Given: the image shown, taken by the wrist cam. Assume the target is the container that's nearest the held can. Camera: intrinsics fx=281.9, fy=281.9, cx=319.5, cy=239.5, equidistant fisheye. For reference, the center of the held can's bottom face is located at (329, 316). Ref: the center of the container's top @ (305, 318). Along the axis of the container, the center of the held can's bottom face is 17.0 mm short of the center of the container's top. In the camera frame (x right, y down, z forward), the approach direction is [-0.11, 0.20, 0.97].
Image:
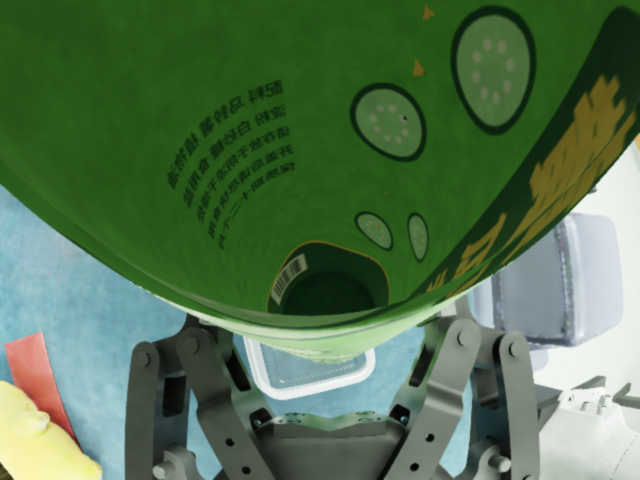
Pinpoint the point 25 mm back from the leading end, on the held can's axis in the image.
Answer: (329, 309)

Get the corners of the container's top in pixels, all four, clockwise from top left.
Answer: (235, 256), (342, 234), (375, 374), (268, 400)

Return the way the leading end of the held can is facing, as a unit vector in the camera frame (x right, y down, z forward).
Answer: [0.05, 0.44, 0.90]

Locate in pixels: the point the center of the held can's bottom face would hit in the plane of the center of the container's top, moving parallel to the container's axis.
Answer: (326, 315)

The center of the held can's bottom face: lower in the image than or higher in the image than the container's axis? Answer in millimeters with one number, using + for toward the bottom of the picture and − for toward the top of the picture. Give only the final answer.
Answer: -2.4

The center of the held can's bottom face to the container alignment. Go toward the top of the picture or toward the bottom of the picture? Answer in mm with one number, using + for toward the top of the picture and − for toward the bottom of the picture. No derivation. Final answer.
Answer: -2.4

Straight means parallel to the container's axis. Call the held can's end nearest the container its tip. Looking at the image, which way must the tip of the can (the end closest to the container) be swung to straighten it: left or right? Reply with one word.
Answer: left

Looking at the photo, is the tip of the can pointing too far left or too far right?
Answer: It's pointing too far right.

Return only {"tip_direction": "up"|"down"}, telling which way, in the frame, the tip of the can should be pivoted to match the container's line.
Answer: {"tip_direction": "up"}

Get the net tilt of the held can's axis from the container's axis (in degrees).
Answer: 16
